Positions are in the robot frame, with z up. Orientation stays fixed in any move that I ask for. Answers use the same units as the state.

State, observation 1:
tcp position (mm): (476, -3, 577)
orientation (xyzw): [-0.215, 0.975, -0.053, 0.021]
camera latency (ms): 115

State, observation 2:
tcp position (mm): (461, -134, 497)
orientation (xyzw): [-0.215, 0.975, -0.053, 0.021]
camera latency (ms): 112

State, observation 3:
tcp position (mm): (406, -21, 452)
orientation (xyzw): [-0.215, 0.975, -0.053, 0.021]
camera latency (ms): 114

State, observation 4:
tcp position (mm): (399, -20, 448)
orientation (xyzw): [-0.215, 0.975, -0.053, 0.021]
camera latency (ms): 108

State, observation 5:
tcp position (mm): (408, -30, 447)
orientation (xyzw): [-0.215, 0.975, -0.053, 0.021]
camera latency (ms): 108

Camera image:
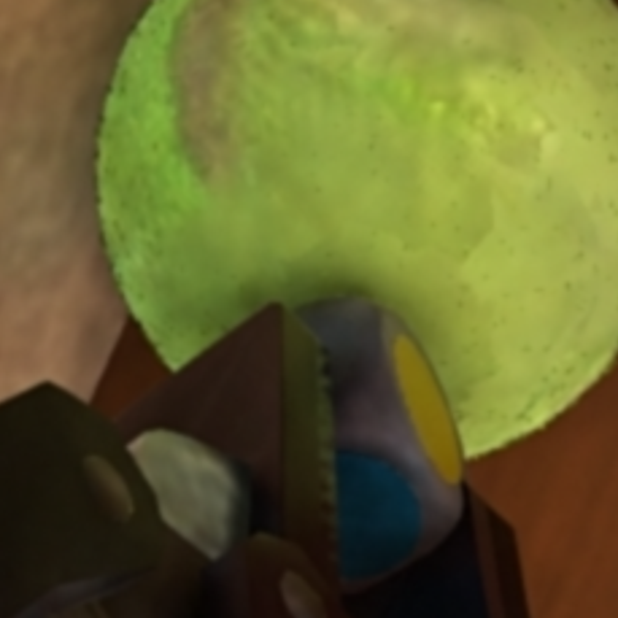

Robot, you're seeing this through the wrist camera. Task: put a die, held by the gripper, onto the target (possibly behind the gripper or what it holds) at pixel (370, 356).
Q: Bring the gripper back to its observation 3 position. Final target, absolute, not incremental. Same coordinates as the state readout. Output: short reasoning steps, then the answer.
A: Now at (408, -30, 447)
Move by (-2, 9, 5)
x: 408 - 2 = 406
y: -30 + 9 = -21
z: 447 + 5 = 452
Answer: (406, -21, 452)
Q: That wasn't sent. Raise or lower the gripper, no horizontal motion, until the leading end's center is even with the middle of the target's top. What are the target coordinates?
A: (408, -30, 446)
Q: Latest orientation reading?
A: [-0.215, 0.975, -0.053, 0.021]
